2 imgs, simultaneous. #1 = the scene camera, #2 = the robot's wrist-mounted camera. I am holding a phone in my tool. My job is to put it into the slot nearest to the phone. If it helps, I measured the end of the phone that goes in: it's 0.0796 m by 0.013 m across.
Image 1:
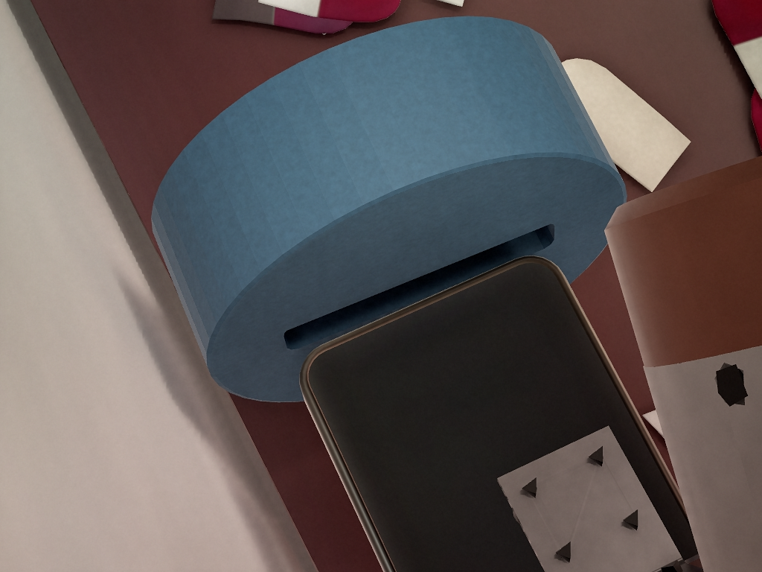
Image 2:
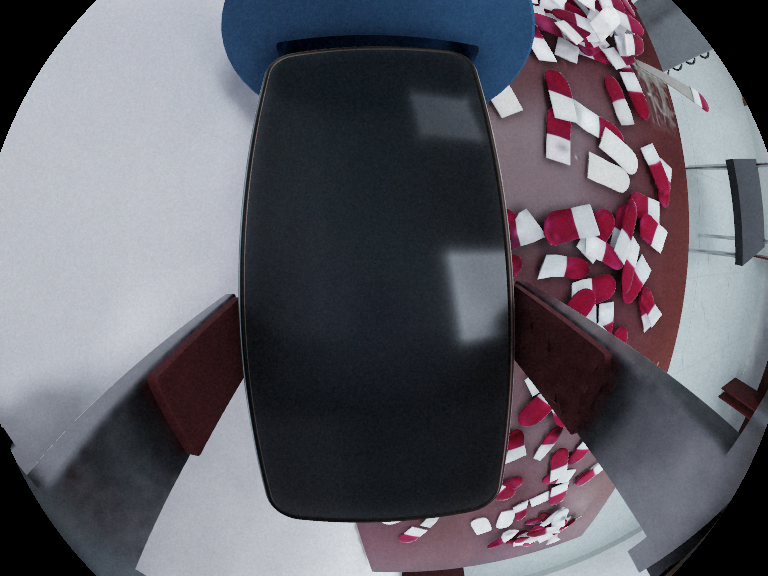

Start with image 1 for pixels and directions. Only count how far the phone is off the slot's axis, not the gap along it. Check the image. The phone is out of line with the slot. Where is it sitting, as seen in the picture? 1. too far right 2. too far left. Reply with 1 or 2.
2

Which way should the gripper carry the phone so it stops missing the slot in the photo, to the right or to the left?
It should carry it to the right.

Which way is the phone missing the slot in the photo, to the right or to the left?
It's missing it to the left.

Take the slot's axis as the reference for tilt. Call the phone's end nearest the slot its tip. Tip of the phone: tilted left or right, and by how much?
Left by 2°

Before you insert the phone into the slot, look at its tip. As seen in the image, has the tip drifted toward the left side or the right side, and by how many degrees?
The left side, 2 degrees

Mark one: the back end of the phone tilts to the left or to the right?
right
